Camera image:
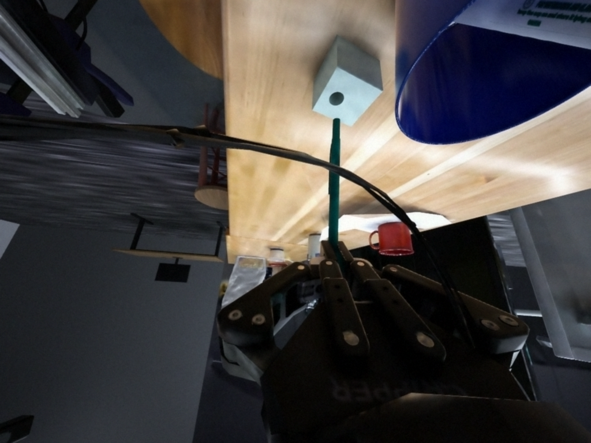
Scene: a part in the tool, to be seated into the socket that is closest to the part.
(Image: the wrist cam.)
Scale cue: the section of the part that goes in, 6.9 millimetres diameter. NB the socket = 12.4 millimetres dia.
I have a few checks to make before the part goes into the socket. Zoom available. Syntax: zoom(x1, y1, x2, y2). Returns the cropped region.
zoom(280, 80, 380, 180)
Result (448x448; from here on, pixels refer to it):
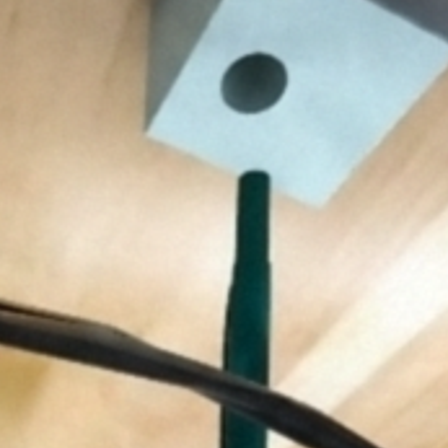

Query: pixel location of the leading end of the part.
(254,176)

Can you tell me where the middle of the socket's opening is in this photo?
(253,84)

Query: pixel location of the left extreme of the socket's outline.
(220,89)

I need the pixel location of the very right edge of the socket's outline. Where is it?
(287,79)

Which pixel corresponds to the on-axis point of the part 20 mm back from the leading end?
(250,287)

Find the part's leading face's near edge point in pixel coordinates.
(253,167)

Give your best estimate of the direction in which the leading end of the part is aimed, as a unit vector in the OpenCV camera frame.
[0.02, -1.00, -0.03]

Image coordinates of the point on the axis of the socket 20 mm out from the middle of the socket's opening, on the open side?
(254,166)

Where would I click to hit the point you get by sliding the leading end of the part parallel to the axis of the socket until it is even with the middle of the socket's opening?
(253,92)

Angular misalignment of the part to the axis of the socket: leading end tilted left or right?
Right

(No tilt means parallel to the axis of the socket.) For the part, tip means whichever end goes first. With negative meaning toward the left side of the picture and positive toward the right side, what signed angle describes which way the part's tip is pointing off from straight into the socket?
+2°

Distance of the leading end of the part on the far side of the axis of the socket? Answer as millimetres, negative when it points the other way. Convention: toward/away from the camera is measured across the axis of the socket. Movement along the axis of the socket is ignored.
+1.7

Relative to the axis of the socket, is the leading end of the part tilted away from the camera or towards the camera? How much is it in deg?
Towards, 20°

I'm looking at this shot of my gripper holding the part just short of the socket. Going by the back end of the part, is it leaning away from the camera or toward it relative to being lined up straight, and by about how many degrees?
Away from the camera, 20°

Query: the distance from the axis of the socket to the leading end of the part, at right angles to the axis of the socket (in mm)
1.7 mm
